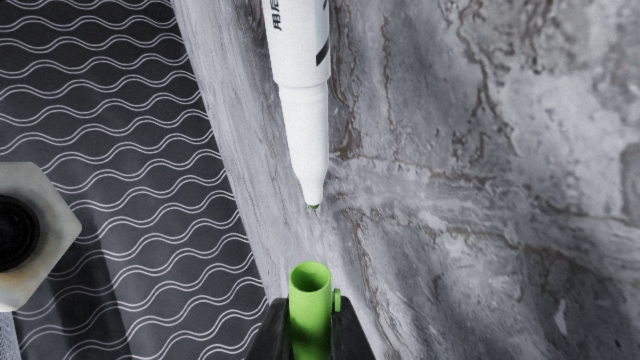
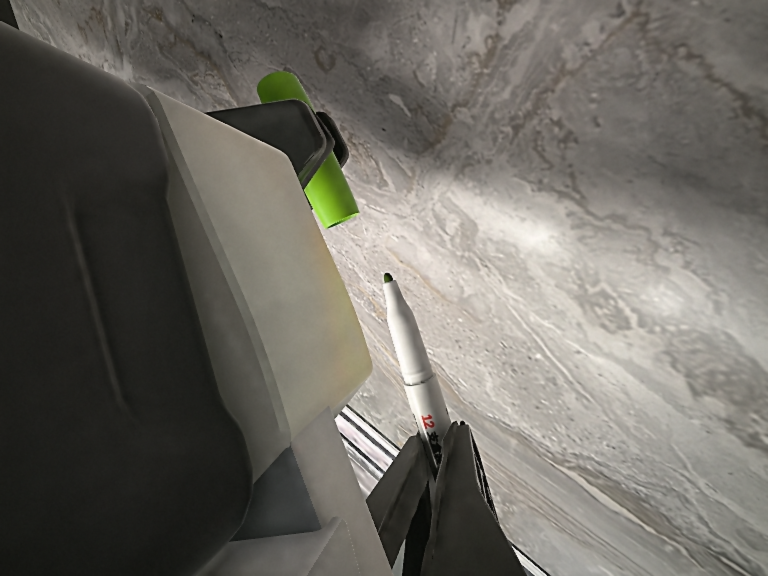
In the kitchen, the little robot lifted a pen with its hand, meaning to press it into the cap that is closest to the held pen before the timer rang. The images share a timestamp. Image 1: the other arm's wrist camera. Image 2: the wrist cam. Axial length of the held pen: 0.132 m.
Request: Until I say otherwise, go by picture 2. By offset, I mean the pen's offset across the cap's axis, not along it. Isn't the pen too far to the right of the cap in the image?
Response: Yes
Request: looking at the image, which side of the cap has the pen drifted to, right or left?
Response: right
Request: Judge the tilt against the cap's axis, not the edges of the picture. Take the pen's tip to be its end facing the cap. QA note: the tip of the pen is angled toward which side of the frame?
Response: Right
